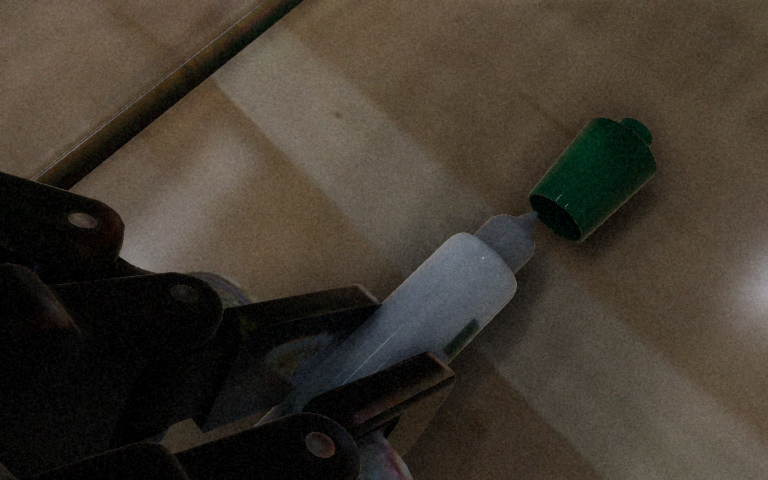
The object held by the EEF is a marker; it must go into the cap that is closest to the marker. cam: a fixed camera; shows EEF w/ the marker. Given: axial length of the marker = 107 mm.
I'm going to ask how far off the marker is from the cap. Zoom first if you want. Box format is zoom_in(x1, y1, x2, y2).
zoom_in(330, 90, 630, 390)
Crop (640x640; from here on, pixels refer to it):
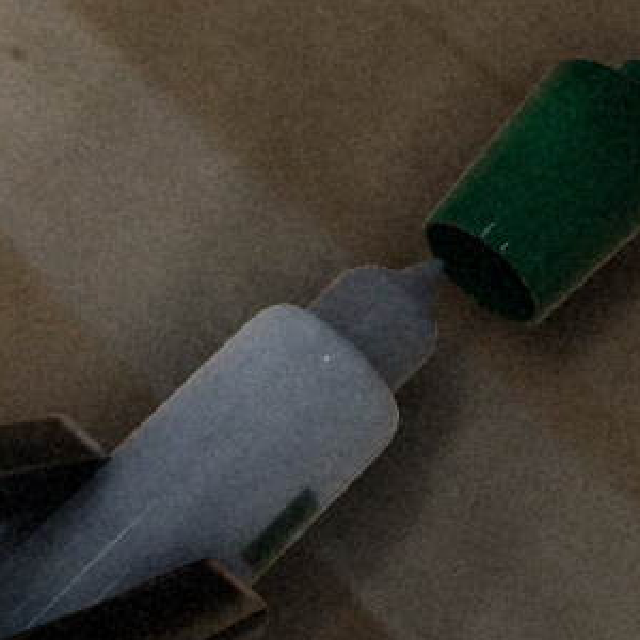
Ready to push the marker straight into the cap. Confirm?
Not yet. Tilt the marker's rear end 4° further from the camera, pivoting on its leading end. Move the marker 4 mm to the right and 2 mm further from the camera. Then guide it straight in.
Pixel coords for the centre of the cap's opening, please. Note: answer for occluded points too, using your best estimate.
(479, 272)
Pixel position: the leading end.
(440, 261)
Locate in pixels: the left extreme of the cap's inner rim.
(428, 226)
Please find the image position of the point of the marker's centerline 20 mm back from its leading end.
(301, 398)
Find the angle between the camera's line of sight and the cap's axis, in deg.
69°
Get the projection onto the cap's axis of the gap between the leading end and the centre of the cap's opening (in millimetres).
3 mm
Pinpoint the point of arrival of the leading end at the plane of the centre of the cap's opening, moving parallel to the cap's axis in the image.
(457, 243)
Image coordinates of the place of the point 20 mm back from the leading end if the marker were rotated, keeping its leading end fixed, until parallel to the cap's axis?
(302, 404)
